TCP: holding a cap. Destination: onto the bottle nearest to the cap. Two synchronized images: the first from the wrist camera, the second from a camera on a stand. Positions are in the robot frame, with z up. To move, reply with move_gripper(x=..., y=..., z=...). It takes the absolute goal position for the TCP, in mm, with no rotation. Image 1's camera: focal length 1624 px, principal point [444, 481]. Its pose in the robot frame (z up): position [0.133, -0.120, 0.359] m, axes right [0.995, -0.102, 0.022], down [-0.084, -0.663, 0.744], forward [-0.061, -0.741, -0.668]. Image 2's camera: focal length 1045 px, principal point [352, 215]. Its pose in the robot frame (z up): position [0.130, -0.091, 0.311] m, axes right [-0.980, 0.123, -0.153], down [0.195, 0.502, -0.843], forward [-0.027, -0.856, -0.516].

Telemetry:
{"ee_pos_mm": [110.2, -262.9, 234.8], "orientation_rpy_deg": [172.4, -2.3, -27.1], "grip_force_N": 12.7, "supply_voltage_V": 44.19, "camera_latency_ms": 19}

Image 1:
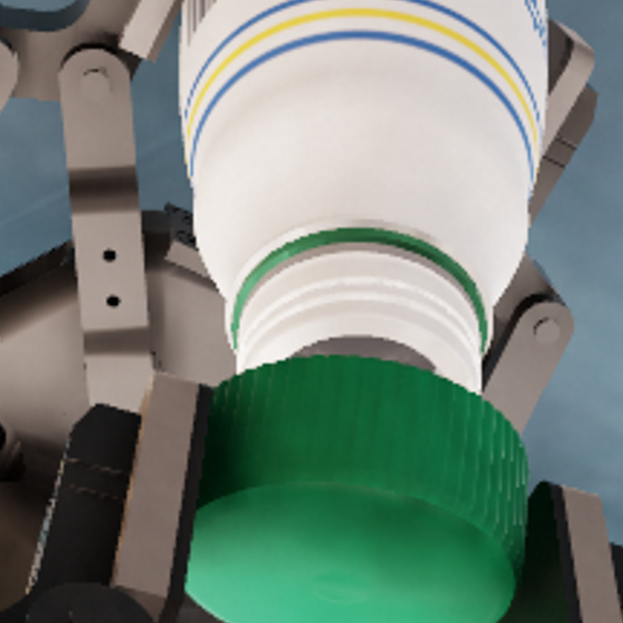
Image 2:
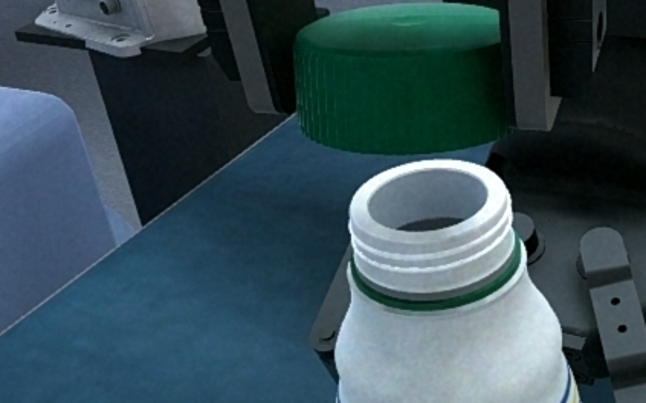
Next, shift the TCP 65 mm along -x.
move_gripper(x=45.2, y=-262.9, z=234.8)

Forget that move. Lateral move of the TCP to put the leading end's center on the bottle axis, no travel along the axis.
move_gripper(x=107.2, y=-282.4, z=234.8)

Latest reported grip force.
12.7 N
